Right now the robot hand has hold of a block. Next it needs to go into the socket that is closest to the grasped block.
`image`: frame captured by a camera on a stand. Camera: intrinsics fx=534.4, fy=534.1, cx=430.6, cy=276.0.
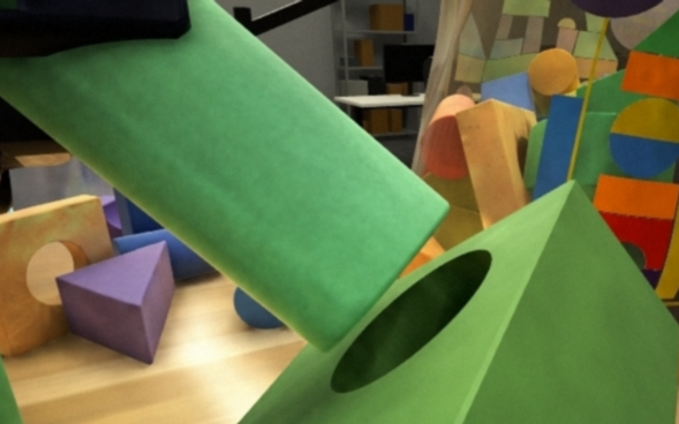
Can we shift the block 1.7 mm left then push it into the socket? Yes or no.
No. Tilt the block's back end 9 degrees right and 7 degrees towards the camera, pivoting on its leading end. Then make that move, and slide it straight in.
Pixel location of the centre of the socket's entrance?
(409, 316)
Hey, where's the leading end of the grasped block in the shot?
(389, 279)
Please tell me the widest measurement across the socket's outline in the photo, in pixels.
209 px
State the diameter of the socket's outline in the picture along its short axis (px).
54 px
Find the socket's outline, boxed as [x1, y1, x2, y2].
[330, 249, 491, 393]
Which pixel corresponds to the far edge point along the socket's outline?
(395, 299)
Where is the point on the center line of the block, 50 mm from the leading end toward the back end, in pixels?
(179, 101)
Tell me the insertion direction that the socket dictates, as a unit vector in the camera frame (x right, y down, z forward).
[0.62, 0.75, 0.23]
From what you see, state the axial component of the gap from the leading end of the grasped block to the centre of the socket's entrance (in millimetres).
8.2 mm
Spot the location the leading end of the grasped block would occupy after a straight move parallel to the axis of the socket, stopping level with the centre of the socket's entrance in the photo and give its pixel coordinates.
(415, 310)
